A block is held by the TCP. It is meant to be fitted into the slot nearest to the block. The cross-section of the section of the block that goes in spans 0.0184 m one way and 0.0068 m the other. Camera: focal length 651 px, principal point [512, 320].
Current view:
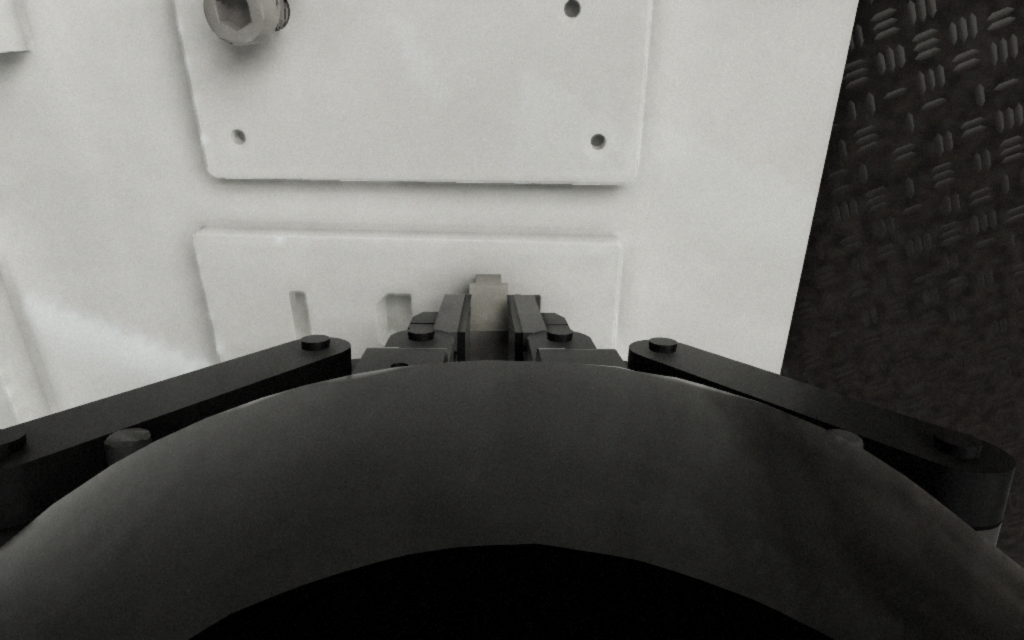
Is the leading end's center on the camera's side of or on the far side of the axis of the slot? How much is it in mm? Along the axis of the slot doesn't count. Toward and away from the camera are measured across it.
camera's side, 5 mm
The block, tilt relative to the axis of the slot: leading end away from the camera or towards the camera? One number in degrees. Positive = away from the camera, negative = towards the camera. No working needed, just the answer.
+1
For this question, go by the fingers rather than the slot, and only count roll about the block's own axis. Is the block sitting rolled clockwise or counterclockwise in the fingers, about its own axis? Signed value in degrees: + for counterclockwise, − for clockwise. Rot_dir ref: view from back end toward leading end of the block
+1
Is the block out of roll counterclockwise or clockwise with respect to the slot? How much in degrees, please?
clockwise, 1 degree
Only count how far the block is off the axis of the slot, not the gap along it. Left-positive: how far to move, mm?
-11 mm
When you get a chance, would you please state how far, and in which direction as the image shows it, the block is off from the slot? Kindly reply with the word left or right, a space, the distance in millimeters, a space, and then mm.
left 11 mm
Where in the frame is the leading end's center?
[488, 305]
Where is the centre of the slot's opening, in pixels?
[526, 326]
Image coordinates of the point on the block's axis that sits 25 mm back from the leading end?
[489, 347]
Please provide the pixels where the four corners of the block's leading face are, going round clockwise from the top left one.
[475, 274], [501, 274], [500, 335], [476, 335]
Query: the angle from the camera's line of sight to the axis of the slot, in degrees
26 degrees
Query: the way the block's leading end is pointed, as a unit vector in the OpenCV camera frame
[-0.04, -0.43, 0.90]
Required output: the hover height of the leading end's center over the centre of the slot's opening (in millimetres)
1 mm
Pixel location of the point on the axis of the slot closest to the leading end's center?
[526, 328]
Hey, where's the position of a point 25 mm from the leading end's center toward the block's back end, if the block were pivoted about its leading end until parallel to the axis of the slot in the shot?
[478, 348]
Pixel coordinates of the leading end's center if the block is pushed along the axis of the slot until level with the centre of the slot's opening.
[488, 303]
